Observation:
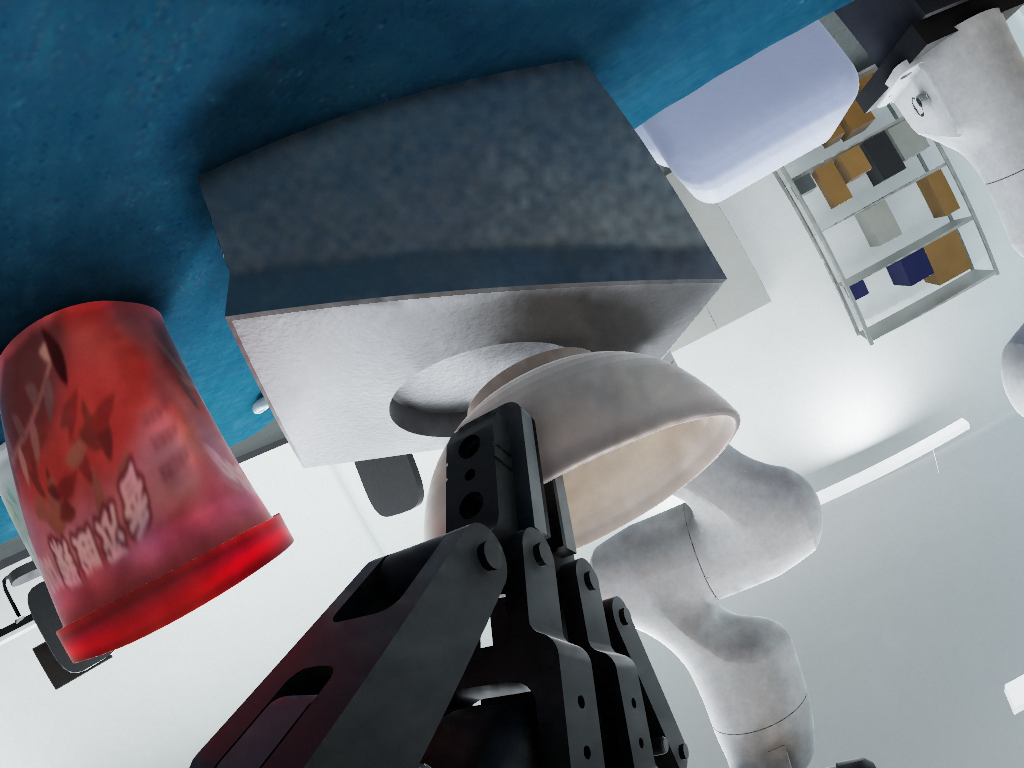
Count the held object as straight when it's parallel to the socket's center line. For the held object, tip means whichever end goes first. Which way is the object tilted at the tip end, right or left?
Left
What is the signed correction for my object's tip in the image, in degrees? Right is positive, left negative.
9°
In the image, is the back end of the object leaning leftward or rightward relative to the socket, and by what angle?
Rightward, 9°
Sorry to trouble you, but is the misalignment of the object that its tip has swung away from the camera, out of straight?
Yes
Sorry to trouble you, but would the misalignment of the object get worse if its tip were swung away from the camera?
Yes
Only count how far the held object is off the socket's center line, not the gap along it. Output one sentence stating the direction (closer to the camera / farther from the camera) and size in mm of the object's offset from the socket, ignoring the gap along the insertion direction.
The object is 5.4 mm closer to the camera.
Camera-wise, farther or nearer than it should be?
Nearer
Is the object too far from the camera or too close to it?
Too close to the camera, by 5.4 mm.
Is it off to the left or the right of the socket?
right
